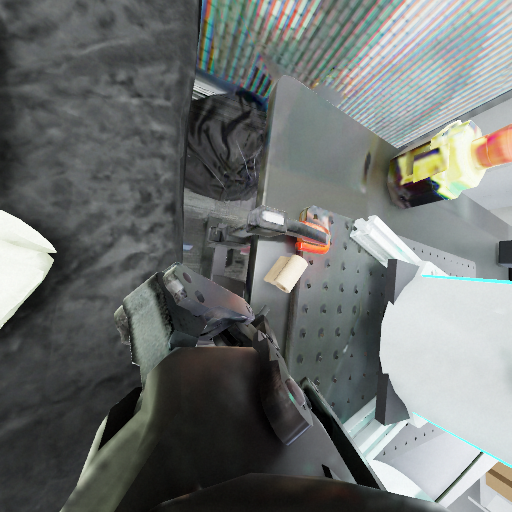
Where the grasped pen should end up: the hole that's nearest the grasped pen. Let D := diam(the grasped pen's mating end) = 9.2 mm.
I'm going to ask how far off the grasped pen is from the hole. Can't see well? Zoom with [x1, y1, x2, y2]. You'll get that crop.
[220, 230, 320, 330]
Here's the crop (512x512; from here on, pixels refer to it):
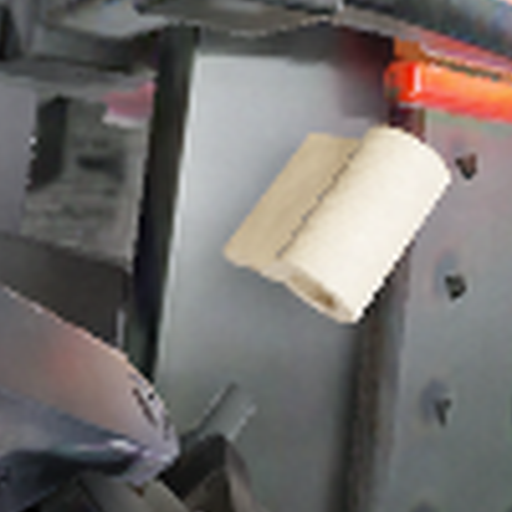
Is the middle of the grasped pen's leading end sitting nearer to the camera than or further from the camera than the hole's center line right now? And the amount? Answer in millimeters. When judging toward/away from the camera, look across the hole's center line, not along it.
Unclear from this view: probably between 8.0 mm nearer and 7.0 mm further. I'd look again from closer, or from another side.
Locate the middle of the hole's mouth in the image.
(312, 291)
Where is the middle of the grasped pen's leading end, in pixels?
(242, 394)
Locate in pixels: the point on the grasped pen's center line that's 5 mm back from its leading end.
(225, 417)
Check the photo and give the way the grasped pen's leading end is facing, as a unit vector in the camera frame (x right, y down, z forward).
[0.60, -0.66, 0.45]
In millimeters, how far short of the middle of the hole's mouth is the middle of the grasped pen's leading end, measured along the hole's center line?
22.1 mm
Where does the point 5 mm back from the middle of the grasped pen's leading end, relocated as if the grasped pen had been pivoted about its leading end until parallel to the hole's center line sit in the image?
(225, 418)
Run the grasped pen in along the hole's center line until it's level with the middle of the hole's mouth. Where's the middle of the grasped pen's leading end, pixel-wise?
(313, 292)
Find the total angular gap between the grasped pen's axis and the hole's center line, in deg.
10°
